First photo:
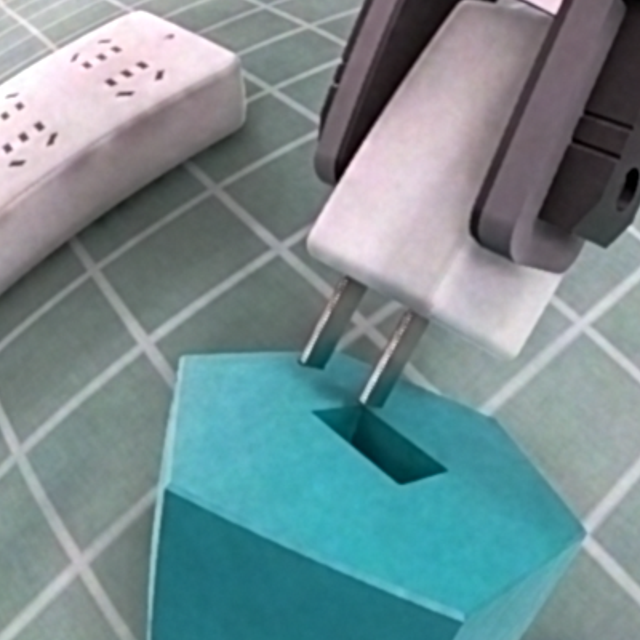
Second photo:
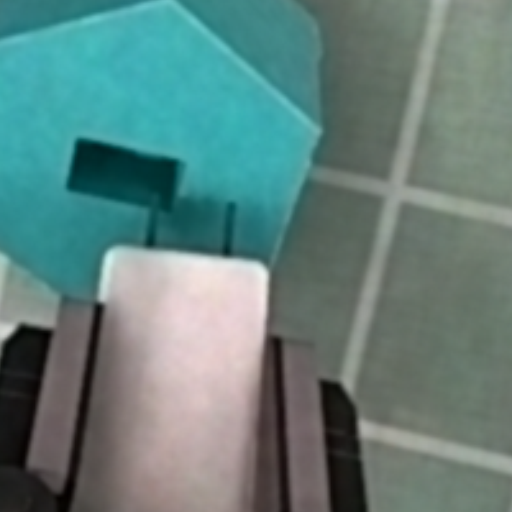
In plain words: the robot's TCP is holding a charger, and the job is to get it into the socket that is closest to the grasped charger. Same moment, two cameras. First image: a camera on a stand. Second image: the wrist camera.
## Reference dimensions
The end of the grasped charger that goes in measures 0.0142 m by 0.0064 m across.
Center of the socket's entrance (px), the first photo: [378, 440]
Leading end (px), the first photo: [338, 385]
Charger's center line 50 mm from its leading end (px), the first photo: [497, 111]
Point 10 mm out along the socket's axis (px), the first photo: [403, 378]
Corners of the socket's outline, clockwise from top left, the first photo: [309, 410], [362, 404], [449, 471], [400, 485]
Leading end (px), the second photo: [192, 208]
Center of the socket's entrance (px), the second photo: [125, 175]
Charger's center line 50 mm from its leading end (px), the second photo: [162, 472]
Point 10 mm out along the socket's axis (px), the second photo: [119, 210]
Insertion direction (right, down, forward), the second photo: [0.07, -0.64, 0.77]
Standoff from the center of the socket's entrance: 2.1 mm
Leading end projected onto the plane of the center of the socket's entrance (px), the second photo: [193, 200]
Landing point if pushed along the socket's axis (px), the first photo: [334, 397]
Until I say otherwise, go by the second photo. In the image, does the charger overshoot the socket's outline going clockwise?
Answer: No.
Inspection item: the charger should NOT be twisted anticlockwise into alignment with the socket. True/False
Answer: True
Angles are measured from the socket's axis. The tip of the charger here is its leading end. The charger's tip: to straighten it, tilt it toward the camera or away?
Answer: Away, by 14°.
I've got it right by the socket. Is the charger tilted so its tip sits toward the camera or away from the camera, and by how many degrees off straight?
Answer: Tip toward the camera, 14°
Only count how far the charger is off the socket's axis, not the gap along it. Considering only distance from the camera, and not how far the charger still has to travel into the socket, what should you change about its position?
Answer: Move it closer to the camera
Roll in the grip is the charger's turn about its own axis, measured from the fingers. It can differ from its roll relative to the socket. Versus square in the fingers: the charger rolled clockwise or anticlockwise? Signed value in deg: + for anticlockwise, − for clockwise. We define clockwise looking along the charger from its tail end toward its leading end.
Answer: +7
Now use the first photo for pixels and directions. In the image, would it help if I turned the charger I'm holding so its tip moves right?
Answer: Yes
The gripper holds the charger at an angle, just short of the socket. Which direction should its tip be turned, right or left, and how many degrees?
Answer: Right, 8 degrees
